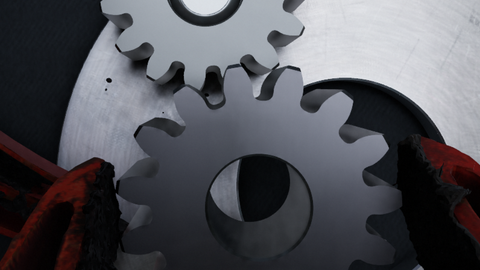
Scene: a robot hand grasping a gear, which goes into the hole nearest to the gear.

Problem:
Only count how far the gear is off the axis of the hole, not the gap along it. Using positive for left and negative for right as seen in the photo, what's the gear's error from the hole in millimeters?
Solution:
+25 mm
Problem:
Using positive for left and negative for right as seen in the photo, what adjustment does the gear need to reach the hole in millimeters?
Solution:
-25 mm
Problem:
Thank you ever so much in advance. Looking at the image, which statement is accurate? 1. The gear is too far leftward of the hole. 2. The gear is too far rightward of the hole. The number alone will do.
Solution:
1
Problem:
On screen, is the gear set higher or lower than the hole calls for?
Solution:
higher
